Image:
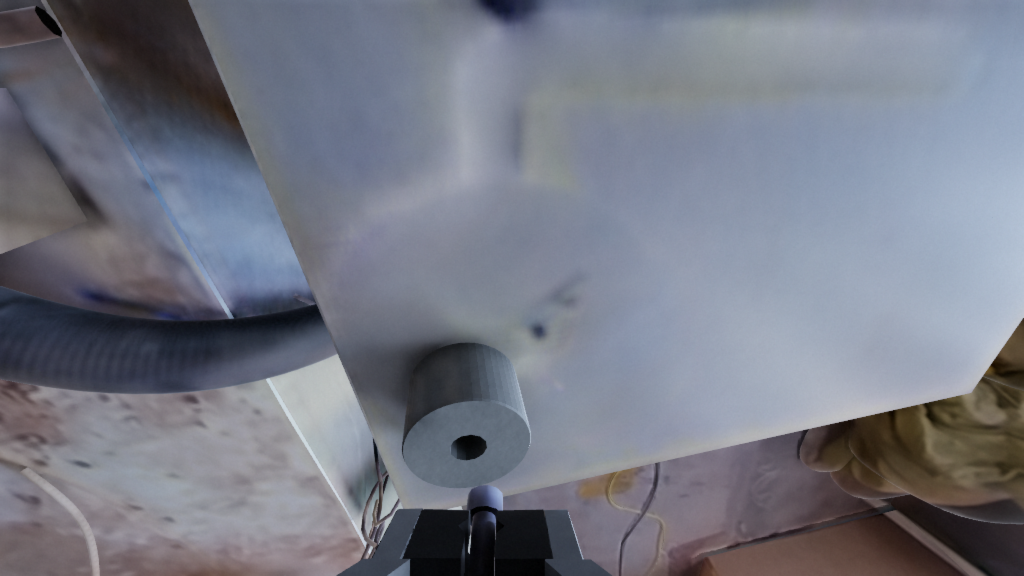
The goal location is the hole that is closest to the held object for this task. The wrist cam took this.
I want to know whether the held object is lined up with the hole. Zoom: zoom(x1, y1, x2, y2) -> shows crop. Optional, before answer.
zoom(370, 346, 600, 576)
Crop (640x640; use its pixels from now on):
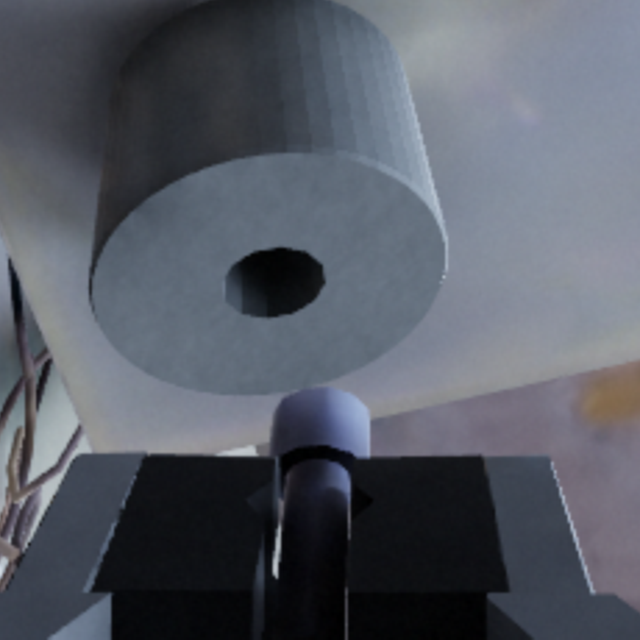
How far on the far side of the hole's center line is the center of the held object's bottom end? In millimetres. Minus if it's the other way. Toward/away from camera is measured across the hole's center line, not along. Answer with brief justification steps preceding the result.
Leading end at x=321, y=419, hole at x=274, y=283
Gap along the axis ≈ 15.4 mm
Pushed straight in, it lands at x=305, y=263
Its miss has a component of 15.2 px towards the camera
Scale that way ≈ 7.16 px/mm
Offset = 15.2 / 7.16 = 2.1 mm
Answer: -2.1
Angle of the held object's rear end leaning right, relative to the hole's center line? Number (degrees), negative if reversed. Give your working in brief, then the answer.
Leading end at x=321, y=419
10 mm back along its center line: x=313, y=548
If it were straight, that would be at x=335, y=550
The difference has a component of 21.2 px left
At about 13.88 px/mm, that's 21.2 / 13.88 = 1.5 mm
Its rear end leans asin(1.5 / 10) = 9° that way, so its leading end points right
Answer: -9
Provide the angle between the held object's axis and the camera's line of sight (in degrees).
55°
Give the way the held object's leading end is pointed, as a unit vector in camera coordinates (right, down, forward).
[-0.01, -0.43, 0.90]
